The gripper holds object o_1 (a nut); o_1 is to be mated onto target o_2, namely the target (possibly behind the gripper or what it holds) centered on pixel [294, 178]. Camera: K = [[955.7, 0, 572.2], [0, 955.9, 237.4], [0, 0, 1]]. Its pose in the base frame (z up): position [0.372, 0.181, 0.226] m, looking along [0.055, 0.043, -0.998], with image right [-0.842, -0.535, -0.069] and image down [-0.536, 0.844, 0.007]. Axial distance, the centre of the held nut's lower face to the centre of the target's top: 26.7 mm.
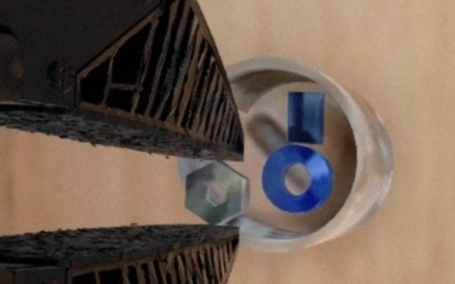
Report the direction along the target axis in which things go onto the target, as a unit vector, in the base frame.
[0.00, 0.00, -1.00]

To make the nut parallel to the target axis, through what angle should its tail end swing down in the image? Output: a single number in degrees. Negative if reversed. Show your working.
Leading end at (222, 193)
10 mm back along its center line: (204, 192)
If it were straight, that would be at (200, 191)
The difference has a component of 0.8 px down in the image
At about 5.11 px/mm, that's 0.8 / 5.11 = 0.2 mm
Its tail end leans asin(0.2 / 10) = 1° that way, so its leading end points up in the image
Final answer: -1

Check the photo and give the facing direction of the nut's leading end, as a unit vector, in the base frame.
[0.09, 0.02, -1.00]

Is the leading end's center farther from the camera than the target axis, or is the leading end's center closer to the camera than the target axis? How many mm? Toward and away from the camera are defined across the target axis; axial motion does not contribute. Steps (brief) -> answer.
Leading end at (222, 193), target at (294, 178)
Gap along the axis ≈ 26.7 mm
Pushed straight on, it lands at (271, 197)
Its miss has a component of 20.3 px farther from the camera
Scale that way ≈ 4.17 px/mm
Offset = 20.3 / 4.17 = 4.9 mm
Final answer: Farther, 4.9 mm

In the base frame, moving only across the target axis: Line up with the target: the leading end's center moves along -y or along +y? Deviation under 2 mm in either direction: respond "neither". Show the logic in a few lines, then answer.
Move down in the image ≈ -5.1 mm, along [-0.43, 0.90, 0.00]
Move farther from the camera ≈ -4.9 mm, along [0.90, 0.43, 0.00]
y: -5.1 × 0.9 + -4.9 × 0.43 = -6.7 mm
Final answer: -y

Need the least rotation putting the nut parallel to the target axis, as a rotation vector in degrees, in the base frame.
[-1, 5, 0]

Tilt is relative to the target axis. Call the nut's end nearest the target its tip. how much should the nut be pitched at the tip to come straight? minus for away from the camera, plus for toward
+5°

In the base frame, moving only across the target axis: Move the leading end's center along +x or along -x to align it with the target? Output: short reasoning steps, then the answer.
Move down in the image ≈ -5.1 mm, along [-0.43, 0.90, 0.00]
Move farther from the camera ≈ -4.9 mm, along [0.90, 0.43, 0.00]
x: -5.1 × -0.43 + -4.9 × 0.9 = -2.2 mm
Final answer: -x
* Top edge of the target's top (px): (298, 144)
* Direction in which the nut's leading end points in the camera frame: [-0.02, -0.03, 1.00]
